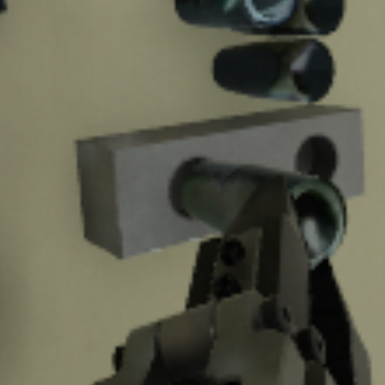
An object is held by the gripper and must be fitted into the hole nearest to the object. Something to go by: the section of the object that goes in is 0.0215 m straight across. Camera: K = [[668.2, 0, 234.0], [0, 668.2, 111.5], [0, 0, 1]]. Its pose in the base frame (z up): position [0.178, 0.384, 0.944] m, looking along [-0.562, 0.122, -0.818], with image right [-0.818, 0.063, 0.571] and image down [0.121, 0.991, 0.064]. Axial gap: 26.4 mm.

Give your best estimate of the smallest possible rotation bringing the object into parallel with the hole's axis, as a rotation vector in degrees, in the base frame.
[0, -1, 0]

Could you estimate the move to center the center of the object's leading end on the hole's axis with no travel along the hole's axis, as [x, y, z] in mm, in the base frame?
[-12.5, 5.9, 0.0]

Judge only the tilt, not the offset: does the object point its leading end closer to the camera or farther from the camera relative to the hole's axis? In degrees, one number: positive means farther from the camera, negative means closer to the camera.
+1

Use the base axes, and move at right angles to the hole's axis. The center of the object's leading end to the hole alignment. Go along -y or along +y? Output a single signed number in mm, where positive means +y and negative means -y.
+5.9

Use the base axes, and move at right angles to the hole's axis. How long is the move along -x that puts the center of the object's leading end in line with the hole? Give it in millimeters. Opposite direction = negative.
+12.5

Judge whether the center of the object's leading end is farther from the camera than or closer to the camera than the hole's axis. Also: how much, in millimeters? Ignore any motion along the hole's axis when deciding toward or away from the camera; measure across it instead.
13.8 mm closer

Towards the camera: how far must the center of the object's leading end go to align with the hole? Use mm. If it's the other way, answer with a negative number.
-13.8

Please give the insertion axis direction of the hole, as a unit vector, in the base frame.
[0.00, 0.00, -1.00]

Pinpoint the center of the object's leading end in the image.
(206, 190)

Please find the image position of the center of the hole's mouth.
(197, 188)

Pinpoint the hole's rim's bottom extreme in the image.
(188, 218)

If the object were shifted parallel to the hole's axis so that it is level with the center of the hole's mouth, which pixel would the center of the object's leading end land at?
(165, 178)
